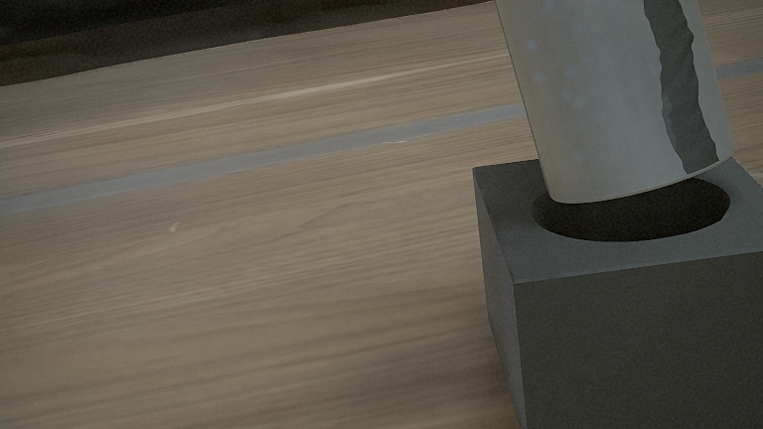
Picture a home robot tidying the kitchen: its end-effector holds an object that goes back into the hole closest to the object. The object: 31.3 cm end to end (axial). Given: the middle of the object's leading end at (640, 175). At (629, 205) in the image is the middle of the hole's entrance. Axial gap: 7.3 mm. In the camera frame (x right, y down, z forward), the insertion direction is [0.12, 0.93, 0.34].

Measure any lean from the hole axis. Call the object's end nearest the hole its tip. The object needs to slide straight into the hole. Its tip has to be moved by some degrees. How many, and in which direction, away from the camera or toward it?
8 degrees, away from the camera.
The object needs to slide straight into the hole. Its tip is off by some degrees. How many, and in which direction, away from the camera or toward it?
8 degrees, toward the camera.
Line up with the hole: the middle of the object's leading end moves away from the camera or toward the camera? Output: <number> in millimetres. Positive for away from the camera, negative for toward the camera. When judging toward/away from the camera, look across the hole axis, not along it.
-0.6
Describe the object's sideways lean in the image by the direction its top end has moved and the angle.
Left, 11°
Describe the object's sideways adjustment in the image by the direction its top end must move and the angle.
Right, 11°
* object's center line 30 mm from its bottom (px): (608, 55)
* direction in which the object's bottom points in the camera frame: [0.29, 0.94, 0.17]
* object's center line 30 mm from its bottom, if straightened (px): (632, 54)
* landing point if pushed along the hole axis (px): (642, 203)
